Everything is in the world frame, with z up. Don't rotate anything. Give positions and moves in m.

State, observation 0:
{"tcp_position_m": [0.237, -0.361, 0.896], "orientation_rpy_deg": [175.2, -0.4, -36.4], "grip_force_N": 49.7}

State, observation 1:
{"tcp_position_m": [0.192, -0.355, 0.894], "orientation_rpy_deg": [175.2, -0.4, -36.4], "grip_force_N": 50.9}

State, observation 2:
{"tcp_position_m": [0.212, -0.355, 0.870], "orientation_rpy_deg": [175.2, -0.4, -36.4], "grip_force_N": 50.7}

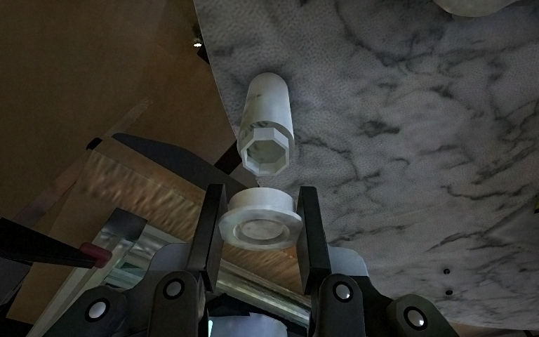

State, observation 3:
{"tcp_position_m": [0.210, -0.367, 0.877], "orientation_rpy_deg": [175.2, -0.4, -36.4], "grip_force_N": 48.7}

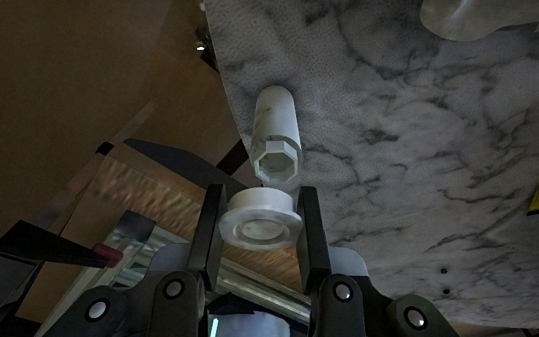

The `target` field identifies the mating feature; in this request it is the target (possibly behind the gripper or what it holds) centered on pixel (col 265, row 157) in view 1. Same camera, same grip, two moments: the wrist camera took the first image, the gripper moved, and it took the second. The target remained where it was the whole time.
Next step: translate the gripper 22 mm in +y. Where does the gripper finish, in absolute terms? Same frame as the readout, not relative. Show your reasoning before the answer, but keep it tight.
Now at [0.210, -0.367, 0.877]
Move by [0.000, 0.022, 0.000]
x: 0.210 + 0.000 = 0.210
y: -0.367 + 0.022 = -0.345
z: 0.877 + 0.000 = 0.877
Final answer: [0.210, -0.345, 0.877]

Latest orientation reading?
[175.2, -0.4, -36.4]

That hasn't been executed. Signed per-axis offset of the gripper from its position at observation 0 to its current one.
[-0.027, -0.006, -0.019]
